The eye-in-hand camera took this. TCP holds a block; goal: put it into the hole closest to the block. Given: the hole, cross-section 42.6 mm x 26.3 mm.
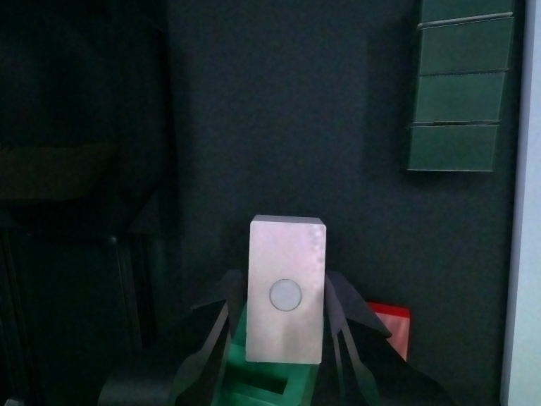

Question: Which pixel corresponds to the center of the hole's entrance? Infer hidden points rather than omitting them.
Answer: (251, 365)

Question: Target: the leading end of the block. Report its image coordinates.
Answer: (282, 351)

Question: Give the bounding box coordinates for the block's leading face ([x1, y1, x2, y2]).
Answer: [245, 337, 319, 366]

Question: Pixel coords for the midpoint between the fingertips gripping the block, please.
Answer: (286, 275)

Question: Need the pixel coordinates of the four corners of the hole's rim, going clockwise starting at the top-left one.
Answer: (227, 342), (295, 359), (282, 394), (205, 372)

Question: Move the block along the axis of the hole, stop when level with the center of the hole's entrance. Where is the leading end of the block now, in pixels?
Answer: (281, 370)

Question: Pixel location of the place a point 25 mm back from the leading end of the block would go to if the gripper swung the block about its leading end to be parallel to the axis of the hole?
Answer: (283, 307)

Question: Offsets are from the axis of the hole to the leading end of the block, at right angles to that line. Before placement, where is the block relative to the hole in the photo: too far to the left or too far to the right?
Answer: It's too far to the right.

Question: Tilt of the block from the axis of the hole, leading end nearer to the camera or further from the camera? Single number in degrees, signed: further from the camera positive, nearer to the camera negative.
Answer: -4

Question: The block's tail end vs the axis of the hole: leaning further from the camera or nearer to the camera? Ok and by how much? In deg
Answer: Further, 4 degrees

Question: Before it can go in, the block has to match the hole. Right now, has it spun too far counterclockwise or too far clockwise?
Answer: counterclockwise

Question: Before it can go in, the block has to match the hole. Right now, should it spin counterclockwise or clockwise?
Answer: clockwise

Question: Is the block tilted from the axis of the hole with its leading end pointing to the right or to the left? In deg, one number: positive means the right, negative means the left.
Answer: -1

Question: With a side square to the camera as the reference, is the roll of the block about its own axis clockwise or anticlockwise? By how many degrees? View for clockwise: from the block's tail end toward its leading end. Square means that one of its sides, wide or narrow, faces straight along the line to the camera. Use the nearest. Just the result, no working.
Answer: Anticlockwise, 2 degrees

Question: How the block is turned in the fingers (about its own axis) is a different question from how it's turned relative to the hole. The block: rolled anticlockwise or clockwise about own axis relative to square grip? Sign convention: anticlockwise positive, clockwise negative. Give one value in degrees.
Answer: 2
